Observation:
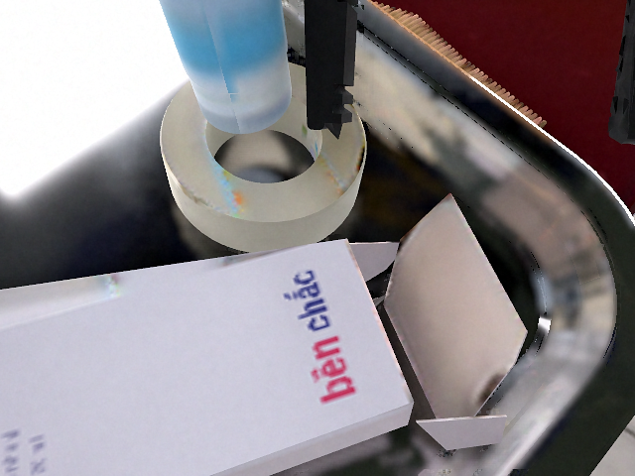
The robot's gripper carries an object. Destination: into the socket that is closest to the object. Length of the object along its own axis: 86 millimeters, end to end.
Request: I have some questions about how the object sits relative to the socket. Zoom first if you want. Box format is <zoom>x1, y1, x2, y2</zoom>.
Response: <zoom>90, 0, 390, 300</zoom>
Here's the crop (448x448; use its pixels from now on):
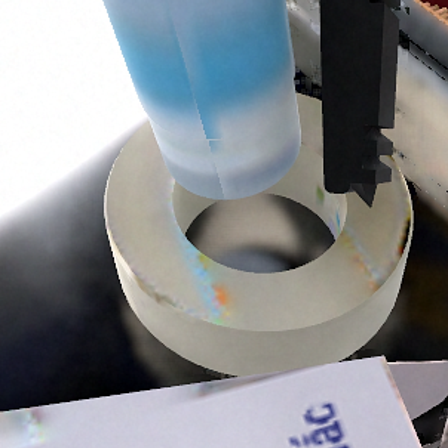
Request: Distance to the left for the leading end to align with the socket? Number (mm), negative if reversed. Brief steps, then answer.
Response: Leading end at (232, 142), socket at (260, 200)
Gap along the axis ≈ 7.2 mm
Pushed straight in, it lands at (233, 171)
Its miss has a component of 25.4 px to the left
Scale that way ≈ 6.34 px/mm
Offset = 25.4 / 6.34 = 4.0 mm
Answer: -4.0
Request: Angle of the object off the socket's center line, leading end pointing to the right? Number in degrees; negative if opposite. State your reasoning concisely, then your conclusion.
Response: Leading end at (232, 142)
20 mm back along its center line: (209, 50)
If it were straight, that would be at (226, 45)
The difference has a component of 17.3 px to the left
At about 7.51 px/mm, that's 17.3 / 7.51 = 2.3 mm
Its tail end leans asin(2.3 / 20) = 7° that way, so its leading end points to the right
Answer: +7
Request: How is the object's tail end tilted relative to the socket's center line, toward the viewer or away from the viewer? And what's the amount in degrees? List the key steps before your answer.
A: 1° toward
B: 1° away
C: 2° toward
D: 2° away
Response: Leading end at (232, 142)
20 mm back along its center line: (209, 50)
If it were straight, that would be at (226, 45)
The difference has a component of 4.7 px toward the viewer
At about 5.55 px/mm, that's 4.7 / 5.55 = 0.8 mm
Its tail end leans asin(0.8 / 20) = 2° that way, so its leading end points away from the viewer
Answer: C
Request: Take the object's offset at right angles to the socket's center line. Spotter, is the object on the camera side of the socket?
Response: No
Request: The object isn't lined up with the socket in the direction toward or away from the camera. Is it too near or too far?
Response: Too far
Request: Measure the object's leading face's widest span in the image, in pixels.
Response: 139
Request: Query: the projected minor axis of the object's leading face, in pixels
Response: 110
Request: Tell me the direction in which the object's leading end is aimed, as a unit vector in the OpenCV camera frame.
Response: [0.05, 0.41, 0.91]
